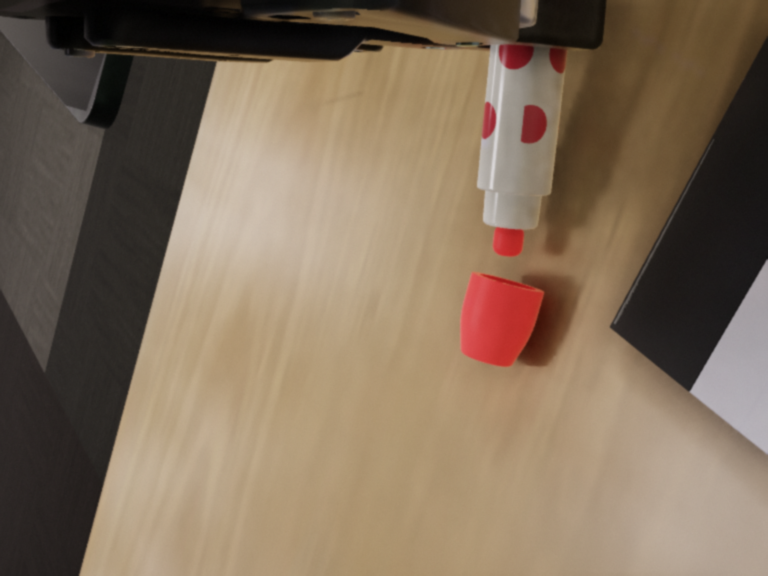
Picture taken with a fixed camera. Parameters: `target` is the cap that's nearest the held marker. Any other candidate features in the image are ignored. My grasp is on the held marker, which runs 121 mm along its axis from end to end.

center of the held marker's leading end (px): (506, 255)
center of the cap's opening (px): (507, 281)
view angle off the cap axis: 86.0°
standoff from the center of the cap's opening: 5.9 mm
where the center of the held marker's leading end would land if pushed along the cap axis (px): (500, 279)
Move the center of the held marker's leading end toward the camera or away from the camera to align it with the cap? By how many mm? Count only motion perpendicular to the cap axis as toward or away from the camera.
Unclear from this view: probably between 13.0 mm toward and 2.0 mm away. I'd look again from closer, or from another side.
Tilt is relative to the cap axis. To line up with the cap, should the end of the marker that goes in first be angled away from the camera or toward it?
toward
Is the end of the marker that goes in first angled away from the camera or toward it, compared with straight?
away
